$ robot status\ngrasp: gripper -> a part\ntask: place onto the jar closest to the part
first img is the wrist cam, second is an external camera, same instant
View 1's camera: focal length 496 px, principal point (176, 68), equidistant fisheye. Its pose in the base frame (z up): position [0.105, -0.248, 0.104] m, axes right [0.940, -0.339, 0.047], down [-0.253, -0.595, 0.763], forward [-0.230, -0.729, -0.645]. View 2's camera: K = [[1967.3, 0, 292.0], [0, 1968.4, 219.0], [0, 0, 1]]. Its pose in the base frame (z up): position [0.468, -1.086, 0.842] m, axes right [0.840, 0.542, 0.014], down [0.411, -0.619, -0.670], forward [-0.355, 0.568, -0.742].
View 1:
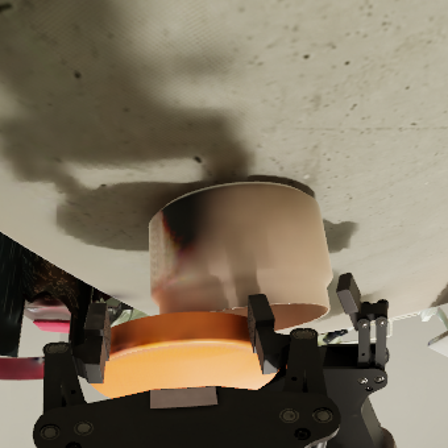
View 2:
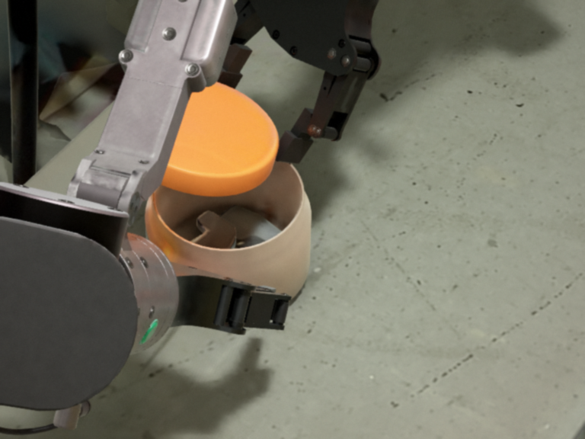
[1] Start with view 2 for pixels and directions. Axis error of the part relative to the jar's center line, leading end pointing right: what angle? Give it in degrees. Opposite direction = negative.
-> -14
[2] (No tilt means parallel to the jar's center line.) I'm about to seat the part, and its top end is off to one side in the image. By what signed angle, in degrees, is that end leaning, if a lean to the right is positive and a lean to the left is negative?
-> 14°
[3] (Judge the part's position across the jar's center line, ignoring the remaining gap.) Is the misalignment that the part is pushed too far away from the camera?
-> Yes
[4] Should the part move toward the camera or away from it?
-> toward
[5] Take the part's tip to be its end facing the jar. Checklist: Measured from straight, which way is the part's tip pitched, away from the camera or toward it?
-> The tip is pitched 9° toward the camera.
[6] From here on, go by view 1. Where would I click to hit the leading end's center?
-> (182, 354)
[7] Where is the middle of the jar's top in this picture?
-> (245, 323)
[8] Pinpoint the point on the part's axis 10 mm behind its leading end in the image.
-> (184, 373)
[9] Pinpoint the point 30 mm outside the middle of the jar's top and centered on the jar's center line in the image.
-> (251, 382)
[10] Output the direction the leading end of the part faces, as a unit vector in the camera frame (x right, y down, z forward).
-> [-0.06, -0.55, 0.83]
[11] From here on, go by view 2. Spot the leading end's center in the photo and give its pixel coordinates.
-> (193, 143)
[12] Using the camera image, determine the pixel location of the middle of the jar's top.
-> (227, 194)
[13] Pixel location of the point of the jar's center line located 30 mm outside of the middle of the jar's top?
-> (227, 155)
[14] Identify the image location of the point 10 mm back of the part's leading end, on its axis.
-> (197, 128)
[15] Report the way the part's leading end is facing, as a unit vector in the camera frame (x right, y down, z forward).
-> [-0.25, 0.76, 0.60]
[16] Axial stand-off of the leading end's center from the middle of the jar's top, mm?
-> 13.7 mm
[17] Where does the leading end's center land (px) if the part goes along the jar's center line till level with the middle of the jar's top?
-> (194, 160)
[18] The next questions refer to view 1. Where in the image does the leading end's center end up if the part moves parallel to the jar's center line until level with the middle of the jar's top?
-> (181, 327)
